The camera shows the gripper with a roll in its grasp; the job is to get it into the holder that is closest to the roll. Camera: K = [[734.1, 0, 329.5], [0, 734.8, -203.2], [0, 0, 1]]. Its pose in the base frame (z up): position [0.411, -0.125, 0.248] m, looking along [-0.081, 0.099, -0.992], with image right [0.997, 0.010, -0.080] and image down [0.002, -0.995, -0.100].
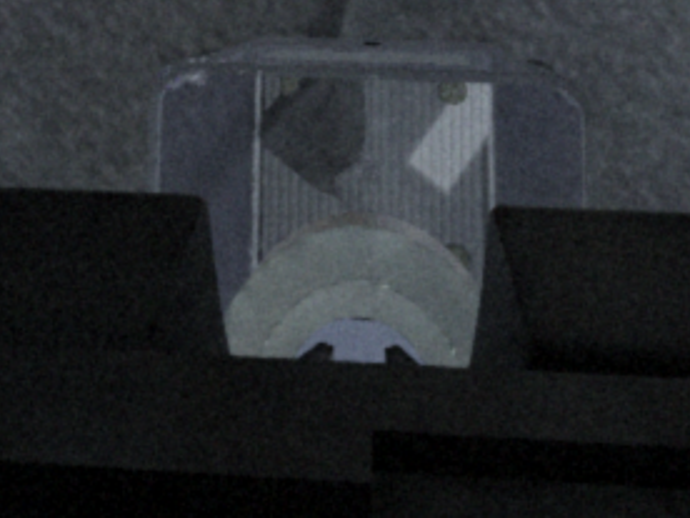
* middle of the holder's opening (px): [365, 305]
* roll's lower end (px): [362, 372]
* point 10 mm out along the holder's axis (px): [363, 334]
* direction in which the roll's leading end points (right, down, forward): [0.08, 0.37, 0.92]
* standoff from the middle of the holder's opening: 20.8 mm
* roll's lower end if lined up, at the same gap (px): [361, 370]
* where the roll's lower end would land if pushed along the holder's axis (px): [365, 307]
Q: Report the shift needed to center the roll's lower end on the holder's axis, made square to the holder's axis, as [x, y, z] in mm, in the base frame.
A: [-0.1, 0.4, 0.0]
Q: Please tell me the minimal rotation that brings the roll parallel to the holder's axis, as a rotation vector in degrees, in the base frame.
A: [16, 0, 0]
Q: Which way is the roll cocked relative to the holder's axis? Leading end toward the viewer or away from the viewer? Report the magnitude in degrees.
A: away, 16°
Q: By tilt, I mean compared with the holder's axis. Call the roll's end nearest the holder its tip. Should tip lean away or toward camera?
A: toward
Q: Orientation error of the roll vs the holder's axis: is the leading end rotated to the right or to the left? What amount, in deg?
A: right, 1°
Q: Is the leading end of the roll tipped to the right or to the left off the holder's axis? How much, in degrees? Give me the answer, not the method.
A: right, 1°
